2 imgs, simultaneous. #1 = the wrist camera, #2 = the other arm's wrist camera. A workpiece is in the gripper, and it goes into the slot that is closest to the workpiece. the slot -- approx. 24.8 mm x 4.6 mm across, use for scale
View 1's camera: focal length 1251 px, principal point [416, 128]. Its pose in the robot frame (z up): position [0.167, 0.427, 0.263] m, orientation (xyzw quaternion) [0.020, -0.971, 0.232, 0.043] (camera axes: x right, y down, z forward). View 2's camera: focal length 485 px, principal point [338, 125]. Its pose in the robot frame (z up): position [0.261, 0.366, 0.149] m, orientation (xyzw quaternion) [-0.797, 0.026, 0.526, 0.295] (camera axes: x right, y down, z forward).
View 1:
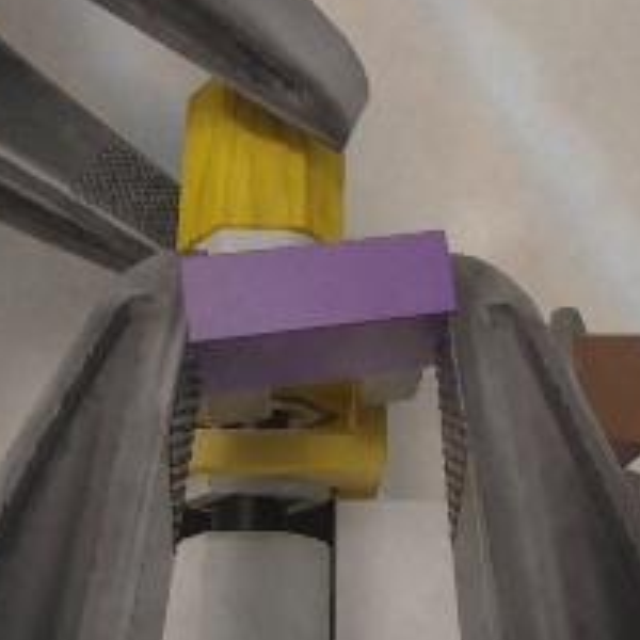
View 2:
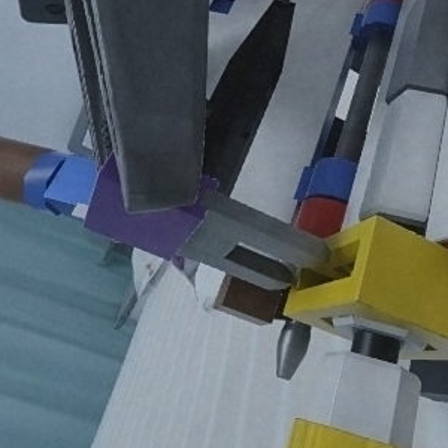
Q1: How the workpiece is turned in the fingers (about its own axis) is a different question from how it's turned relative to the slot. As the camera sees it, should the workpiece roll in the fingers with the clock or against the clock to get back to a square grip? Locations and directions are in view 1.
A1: with the clock
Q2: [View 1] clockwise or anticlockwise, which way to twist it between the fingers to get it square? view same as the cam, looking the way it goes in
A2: clockwise
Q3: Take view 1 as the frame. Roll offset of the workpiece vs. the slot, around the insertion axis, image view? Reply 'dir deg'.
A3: ccw 8
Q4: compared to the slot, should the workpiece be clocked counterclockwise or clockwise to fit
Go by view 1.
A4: clockwise
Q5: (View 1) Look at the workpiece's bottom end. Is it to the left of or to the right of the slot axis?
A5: Right
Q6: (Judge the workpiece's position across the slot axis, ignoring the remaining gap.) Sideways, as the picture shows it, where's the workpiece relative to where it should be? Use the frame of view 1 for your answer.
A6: Too far right
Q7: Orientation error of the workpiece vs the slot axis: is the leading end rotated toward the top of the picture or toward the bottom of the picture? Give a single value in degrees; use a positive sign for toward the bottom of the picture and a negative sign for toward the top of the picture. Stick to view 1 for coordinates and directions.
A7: 0
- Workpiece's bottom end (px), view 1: [310, 403]
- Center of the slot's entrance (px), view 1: [251, 405]
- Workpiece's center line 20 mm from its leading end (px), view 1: [313, 355]
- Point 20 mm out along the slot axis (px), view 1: [247, 357]
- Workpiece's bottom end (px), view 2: [306, 272]
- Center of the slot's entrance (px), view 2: [325, 267]
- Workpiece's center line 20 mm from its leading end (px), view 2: [215, 233]
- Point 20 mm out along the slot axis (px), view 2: [229, 227]
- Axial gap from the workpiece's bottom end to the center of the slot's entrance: 0.8 mm
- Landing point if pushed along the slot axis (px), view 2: [310, 273]
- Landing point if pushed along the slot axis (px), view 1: [310, 405]
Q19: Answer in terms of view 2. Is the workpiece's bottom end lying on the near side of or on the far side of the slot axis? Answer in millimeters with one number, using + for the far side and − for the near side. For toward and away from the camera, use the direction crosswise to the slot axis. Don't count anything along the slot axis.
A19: +6.6
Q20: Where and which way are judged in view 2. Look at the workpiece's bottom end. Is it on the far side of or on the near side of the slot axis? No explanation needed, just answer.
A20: Far side
